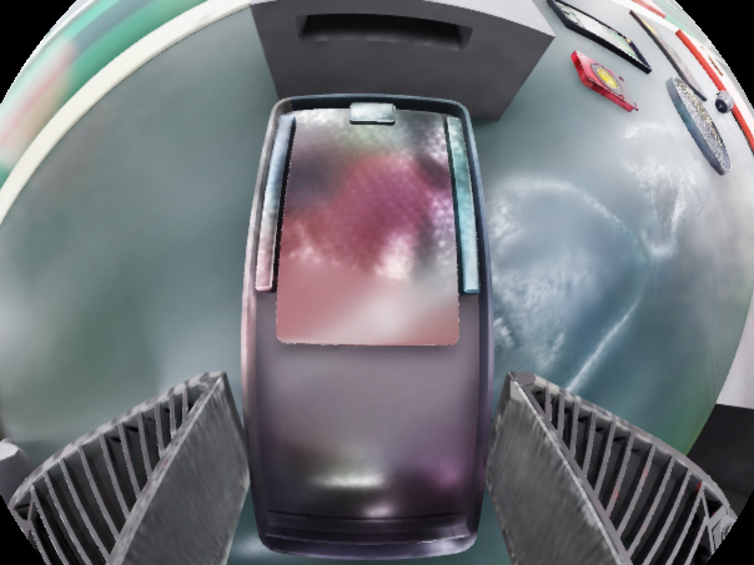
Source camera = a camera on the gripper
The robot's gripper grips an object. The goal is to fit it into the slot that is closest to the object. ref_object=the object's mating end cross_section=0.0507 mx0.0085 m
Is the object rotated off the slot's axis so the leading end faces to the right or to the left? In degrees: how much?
0.4° left
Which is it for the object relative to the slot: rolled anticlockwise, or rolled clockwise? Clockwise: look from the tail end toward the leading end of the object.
anticlockwise
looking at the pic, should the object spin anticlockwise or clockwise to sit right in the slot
clockwise
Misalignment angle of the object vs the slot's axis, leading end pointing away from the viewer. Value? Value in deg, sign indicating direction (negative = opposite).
1.5
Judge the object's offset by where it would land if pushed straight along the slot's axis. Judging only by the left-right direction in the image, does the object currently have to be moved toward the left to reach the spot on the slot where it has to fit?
No
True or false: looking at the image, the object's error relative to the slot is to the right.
False
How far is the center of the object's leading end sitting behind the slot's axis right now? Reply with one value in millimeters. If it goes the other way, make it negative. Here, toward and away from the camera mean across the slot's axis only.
7.2
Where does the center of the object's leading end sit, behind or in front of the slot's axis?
behind
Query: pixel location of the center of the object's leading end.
(370, 103)
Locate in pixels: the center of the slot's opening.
(384, 28)
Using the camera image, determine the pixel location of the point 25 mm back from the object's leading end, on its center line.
(368, 180)
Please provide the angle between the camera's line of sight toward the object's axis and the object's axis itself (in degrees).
44.7
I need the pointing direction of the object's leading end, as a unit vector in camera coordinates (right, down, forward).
[0.01, -0.99, 0.12]
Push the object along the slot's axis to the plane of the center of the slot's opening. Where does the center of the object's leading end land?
(373, 45)
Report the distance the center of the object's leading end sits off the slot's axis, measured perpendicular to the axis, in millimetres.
7.9
